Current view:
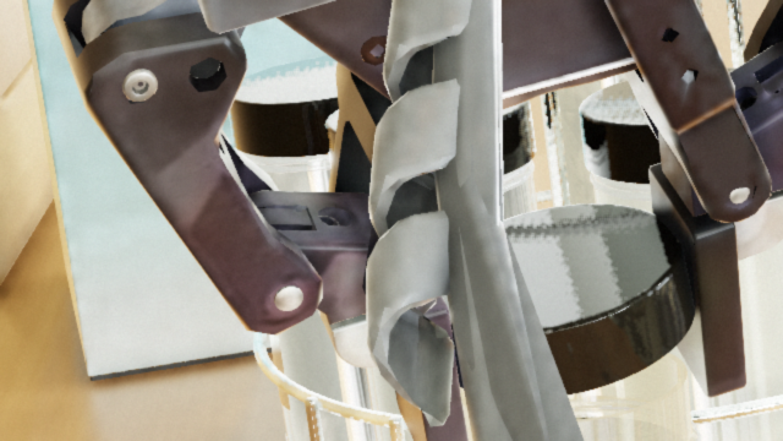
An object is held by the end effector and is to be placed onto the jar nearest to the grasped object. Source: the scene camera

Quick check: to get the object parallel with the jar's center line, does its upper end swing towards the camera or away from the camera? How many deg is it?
away, 9°
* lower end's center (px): (564, 329)
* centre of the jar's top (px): (571, 380)
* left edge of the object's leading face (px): (434, 354)
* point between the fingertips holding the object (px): (572, 405)
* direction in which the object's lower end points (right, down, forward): [0.22, 0.88, 0.43]
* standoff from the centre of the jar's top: 9.1 mm
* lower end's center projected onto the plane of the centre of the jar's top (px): (568, 380)
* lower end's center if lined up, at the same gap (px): (566, 329)
